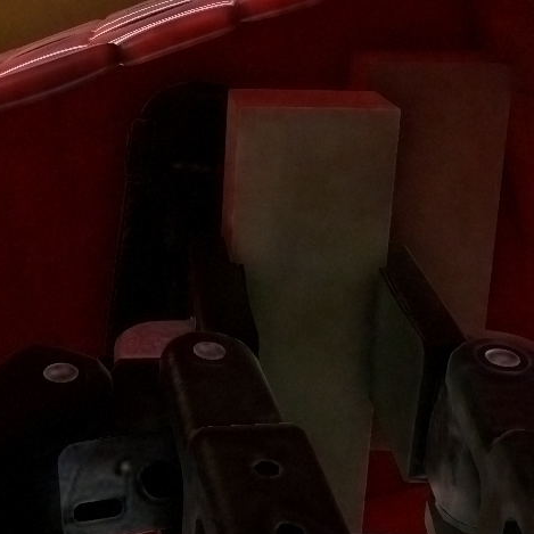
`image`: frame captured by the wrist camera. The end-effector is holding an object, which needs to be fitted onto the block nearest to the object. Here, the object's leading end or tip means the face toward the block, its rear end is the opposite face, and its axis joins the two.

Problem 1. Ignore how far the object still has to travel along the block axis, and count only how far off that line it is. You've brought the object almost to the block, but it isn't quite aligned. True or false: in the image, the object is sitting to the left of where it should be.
True
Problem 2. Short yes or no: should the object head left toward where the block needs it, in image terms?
No
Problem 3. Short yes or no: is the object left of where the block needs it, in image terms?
Yes
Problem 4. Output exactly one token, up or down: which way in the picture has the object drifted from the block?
down
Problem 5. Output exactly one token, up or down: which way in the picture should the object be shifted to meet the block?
up
